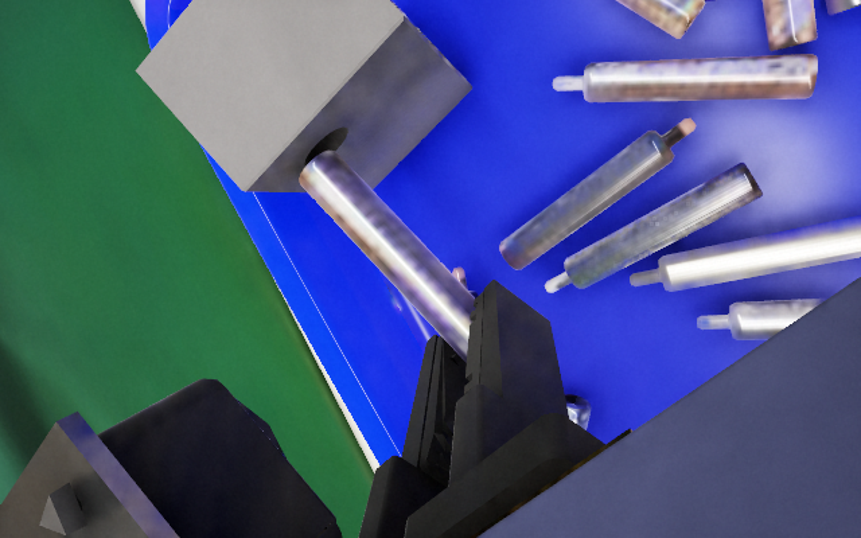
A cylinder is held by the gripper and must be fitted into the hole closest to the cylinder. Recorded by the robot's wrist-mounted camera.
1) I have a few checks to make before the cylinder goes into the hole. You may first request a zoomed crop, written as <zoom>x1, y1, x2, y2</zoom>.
<zoom>250, 120, 460, 330</zoom>
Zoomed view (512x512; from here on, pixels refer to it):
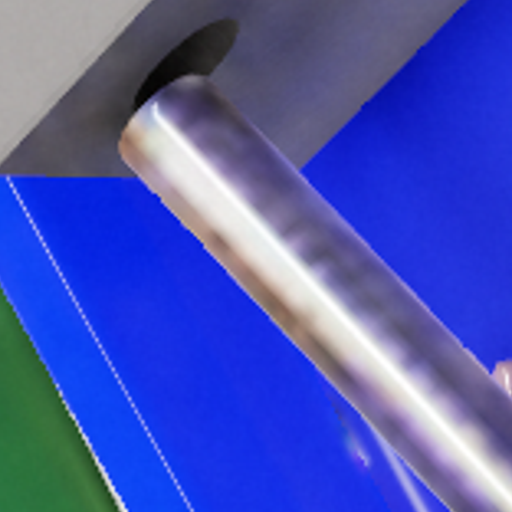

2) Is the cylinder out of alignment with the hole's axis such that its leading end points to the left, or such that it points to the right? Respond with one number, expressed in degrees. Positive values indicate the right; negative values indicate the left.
-1

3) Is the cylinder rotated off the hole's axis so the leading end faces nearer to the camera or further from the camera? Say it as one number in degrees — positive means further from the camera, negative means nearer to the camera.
2

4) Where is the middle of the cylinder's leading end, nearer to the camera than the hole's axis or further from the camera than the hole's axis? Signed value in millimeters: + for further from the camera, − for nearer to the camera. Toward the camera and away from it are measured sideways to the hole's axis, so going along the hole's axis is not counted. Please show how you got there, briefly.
Leading end at (161, 114), hole at (186, 67)
Gap along the axis ≈ 2.7 mm
Pushed straight in, it lands at (142, 92)
Its miss has a component of 11.5 px nearer to the camera
Scale that way ≈ 3.53 px/mm
Offset = 11.5 / 3.53 = 3.3 mm
Final answer: -3.3

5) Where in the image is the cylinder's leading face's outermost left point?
(118, 155)

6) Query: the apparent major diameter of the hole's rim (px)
136 px

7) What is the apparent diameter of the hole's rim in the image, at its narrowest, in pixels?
43 px

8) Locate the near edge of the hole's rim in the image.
(171, 49)

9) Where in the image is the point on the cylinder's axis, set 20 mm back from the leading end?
(310, 272)

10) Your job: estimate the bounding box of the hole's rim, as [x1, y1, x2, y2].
[132, 17, 239, 116]

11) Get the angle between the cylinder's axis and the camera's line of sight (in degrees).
70°

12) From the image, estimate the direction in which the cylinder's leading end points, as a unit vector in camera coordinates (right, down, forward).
[-0.68, -0.72, 0.11]

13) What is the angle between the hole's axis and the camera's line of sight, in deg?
72°

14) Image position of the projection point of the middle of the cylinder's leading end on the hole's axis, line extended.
(205, 89)
